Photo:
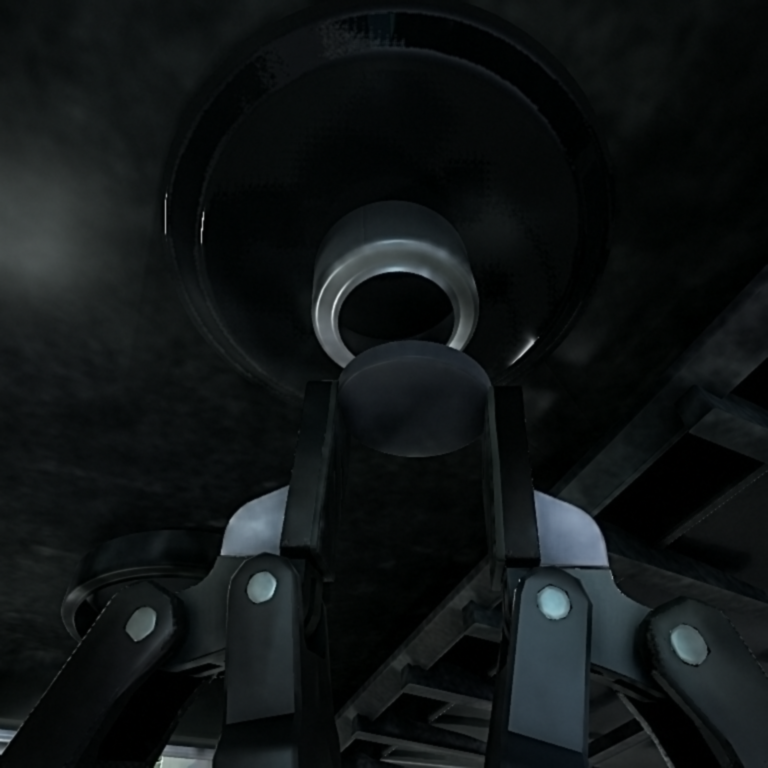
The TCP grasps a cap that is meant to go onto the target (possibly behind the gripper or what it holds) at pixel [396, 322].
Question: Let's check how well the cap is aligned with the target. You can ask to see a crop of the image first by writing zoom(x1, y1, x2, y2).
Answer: zoom(270, 180, 540, 450)
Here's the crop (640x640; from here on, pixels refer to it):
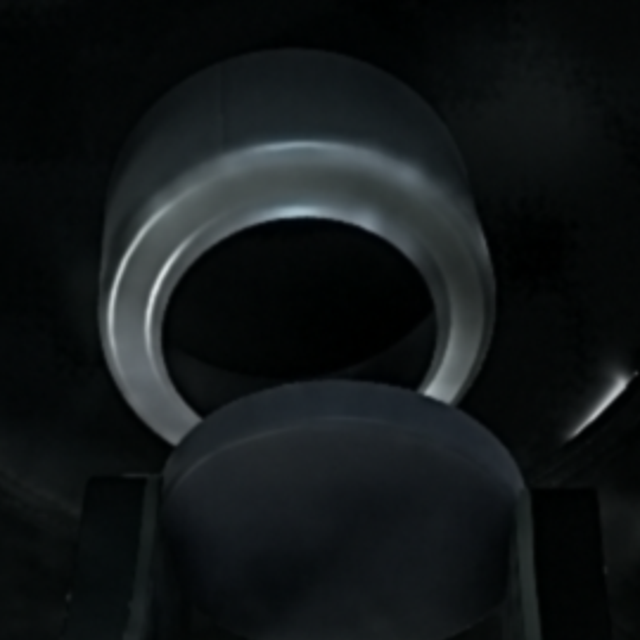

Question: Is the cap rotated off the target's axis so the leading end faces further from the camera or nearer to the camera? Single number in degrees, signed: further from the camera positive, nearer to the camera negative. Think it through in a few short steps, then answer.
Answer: If it were straight, the cap would be seen about 41° from end-on
It's seen about 49° from end-on
Its tail end leans 49 - 41 = 8° further from the camera, so its leading end points nearer to the camera
So: -8

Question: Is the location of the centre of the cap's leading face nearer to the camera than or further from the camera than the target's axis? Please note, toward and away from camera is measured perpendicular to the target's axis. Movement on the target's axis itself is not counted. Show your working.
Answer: Leading end at [340, 507], target at [300, 338]
Gap along the axis ≈ 27.0 mm
Pushed straight on, it lands at [320, 350]
Its miss has a component of 14.4 px further from the camera
Scale that way ≈ 7.56 px/mm
Offset = 14.4 / 7.56 = 1.9 mm
So: further
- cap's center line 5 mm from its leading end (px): [339, 548]
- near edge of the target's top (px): [283, 204]
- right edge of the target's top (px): [448, 320]
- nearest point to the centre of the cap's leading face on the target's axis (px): [317, 494]
